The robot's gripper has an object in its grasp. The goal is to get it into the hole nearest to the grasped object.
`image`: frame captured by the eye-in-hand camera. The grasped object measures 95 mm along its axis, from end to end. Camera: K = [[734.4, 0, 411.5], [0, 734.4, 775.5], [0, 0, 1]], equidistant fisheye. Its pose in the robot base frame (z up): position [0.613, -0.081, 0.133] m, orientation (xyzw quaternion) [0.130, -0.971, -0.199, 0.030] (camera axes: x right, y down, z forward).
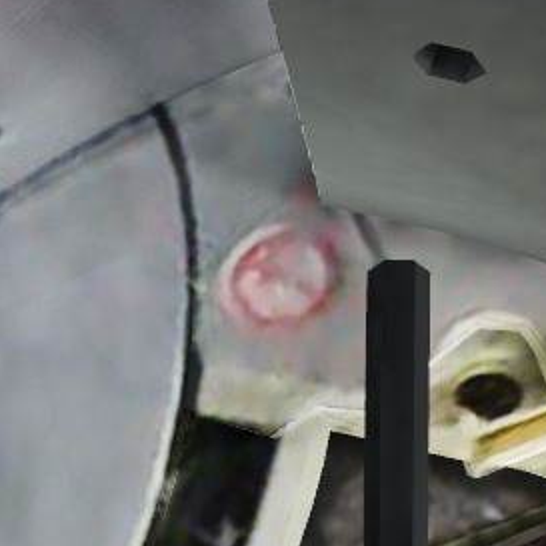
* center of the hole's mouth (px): (448, 63)
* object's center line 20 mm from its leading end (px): (396, 416)

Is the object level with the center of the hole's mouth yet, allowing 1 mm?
no
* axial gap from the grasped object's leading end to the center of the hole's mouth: 31.4 mm
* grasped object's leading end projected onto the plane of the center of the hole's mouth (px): (463, 75)
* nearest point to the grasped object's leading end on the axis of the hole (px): (381, 260)

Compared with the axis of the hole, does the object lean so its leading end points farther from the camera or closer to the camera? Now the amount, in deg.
9° farther

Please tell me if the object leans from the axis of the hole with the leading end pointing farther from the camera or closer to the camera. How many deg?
9° farther

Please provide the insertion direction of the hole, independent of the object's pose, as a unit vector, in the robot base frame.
[0.00, -1.00, 0.00]

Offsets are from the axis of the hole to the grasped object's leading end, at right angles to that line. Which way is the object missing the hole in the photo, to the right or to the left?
It's missing it to the right.

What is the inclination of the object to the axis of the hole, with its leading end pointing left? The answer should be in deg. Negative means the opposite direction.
14

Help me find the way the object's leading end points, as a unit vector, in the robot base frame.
[0.25, -0.96, -0.13]

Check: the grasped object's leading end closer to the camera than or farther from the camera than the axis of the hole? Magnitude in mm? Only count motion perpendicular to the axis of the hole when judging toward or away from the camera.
1.9 mm farther

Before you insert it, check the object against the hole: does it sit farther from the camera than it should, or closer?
Farther

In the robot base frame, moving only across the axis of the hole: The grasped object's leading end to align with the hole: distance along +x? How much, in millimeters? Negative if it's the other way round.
2.1

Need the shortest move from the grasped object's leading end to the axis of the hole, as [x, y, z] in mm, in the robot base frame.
[2.1, 0.0, 2.2]
